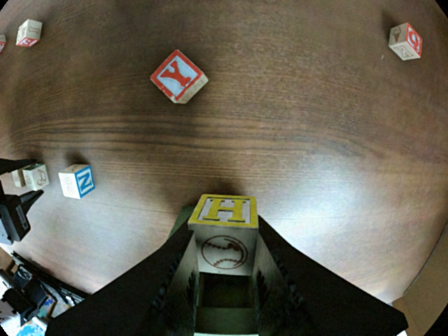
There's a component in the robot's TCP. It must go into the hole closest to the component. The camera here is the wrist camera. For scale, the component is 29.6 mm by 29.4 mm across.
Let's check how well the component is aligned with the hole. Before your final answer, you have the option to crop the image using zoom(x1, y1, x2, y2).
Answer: zoom(160, 170, 310, 320)
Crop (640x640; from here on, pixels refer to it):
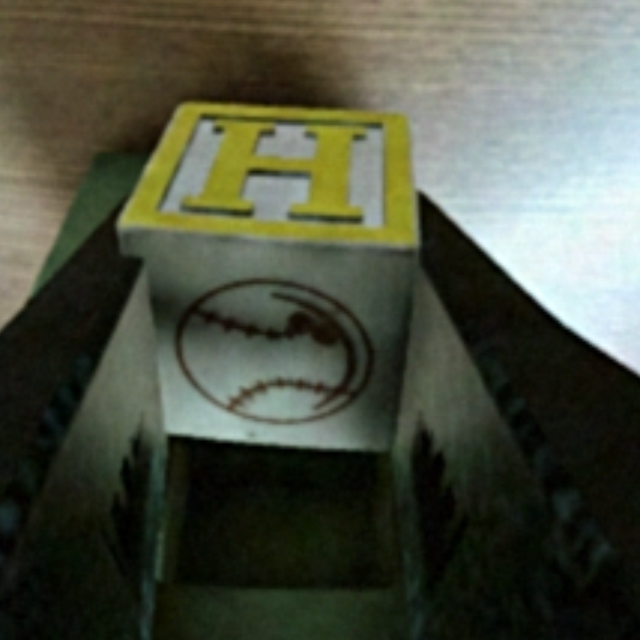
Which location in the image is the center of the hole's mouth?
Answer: (278, 498)
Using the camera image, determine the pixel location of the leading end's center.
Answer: (280, 362)
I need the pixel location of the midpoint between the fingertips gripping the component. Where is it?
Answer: (273, 235)
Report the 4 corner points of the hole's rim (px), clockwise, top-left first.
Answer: (181, 415), (383, 420), (396, 588), (151, 581)
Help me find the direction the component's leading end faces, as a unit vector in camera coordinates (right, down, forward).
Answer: [0.00, 0.96, 0.30]
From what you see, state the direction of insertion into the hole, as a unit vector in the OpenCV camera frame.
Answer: [0.00, 0.95, 0.31]
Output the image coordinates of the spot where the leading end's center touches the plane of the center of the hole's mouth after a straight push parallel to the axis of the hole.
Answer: (279, 456)
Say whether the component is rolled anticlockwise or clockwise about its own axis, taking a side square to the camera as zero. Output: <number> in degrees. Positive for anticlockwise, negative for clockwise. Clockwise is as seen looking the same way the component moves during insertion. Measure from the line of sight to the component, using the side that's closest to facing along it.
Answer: -6
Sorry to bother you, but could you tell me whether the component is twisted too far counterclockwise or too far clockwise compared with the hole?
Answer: Clockwise
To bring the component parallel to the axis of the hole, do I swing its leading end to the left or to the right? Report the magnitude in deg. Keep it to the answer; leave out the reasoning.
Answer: 0 deg
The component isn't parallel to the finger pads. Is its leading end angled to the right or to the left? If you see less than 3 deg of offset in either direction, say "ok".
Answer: ok
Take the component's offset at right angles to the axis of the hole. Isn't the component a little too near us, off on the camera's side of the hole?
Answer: No
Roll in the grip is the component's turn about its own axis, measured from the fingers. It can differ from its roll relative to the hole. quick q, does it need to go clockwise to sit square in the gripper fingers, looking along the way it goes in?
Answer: no
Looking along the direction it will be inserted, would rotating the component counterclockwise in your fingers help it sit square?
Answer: Yes
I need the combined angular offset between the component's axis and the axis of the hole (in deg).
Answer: 1 deg
